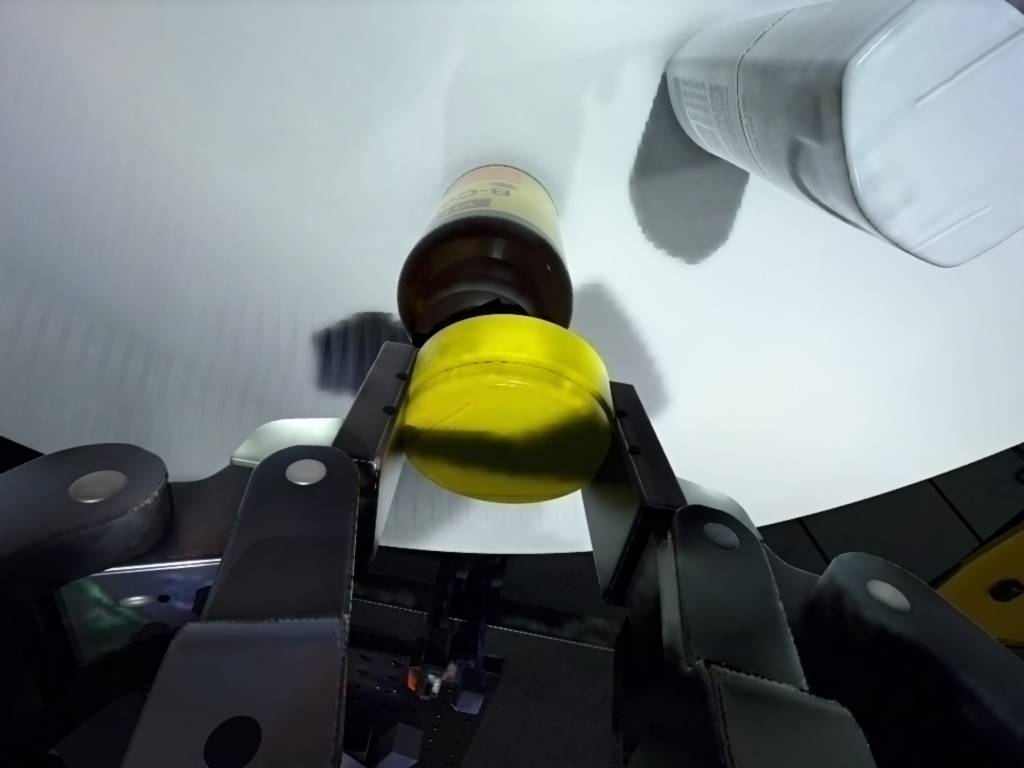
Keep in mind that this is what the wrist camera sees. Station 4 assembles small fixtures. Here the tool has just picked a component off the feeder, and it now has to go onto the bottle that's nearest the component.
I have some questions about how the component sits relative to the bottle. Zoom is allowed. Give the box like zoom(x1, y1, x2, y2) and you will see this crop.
zoom(380, 170, 710, 500)
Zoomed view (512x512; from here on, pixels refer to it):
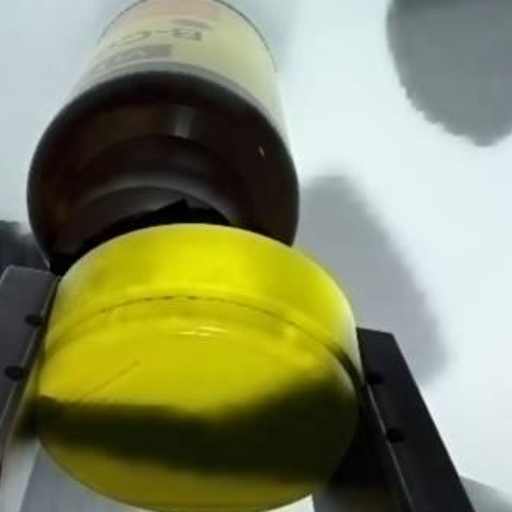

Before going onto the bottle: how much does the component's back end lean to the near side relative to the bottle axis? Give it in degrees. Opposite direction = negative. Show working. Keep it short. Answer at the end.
Leading end at [201, 343]
10 mm back along its center line: [195, 404]
If it were straight, that would be at [198, 390]
The difference has a component of 16.0 px to the far side
At about 6.57 px/mm, that's 16.0 / 6.57 = 2.4 mm
Its back end leans asin(2.4 / 10) = 14° that way, so its leading end points to the near side
Final answer: -14

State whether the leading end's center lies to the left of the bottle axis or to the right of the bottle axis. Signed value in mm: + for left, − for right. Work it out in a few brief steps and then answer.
Leading end at [201, 343], bottle at [151, 282]
Gap along the axis ≈ 19.4 mm
Pushed straight on, it lands at [204, 271]
Its miss has a component of 51.4 px right
Scale that way ≈ 6.58 px/mm
Offset = 51.4 / 6.58 = 7.8 mm
Final answer: -7.8

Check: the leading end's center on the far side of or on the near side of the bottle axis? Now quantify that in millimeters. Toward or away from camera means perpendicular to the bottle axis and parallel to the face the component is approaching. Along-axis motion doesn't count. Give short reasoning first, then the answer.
Leading end at [201, 343], bottle at [151, 282]
Gap along the axis ≈ 19.4 mm
Pushed straight on, it lands at [204, 271]
Its miss has a component of 16.5 px to the near side
Scale that way ≈ 5.75 px/mm
Offset = 16.5 / 5.75 = 2.9 mm
Final answer: near side, 2.9 mm
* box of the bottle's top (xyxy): [49, 186, 253, 364]
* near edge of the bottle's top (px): [159, 185]
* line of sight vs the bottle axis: 30°
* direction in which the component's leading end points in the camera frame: [0.07, -0.73, 0.68]
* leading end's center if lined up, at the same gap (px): [139, 354]
